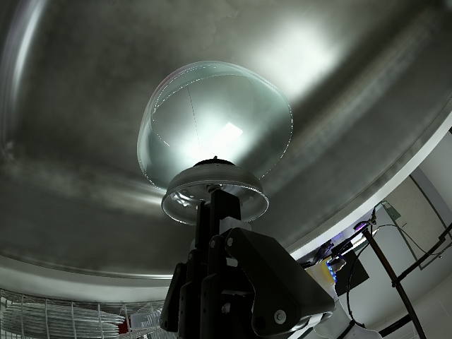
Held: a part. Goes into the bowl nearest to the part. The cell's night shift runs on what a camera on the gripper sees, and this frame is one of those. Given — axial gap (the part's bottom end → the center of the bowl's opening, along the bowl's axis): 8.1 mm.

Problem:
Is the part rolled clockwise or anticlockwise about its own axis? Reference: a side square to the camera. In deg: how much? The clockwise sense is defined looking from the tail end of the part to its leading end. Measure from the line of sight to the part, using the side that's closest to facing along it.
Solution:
Hard to tell from this view: somewhere between 59.0 degrees clockwise and 20.0 degrees clockwise. I'd look again from closer, or from another side.
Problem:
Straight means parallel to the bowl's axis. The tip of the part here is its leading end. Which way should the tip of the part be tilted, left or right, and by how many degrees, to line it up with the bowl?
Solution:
Left, 16.0 degrees
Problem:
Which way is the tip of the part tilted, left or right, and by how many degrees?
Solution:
Right, 16.0 degrees
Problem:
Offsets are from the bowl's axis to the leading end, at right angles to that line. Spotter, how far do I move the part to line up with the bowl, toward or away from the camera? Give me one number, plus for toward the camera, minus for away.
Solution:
-3.2 mm
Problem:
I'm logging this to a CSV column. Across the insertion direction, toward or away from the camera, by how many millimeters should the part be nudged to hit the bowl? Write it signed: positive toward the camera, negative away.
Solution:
-3.2
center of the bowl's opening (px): x=221, y=150
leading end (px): x=214, y=158
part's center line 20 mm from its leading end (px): x=214, y=177
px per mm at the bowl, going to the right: 1.1
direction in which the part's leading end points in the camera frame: [-0.04, -0.82, 0.57]
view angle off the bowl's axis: 45.6 degrees
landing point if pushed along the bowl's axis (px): x=211, y=152
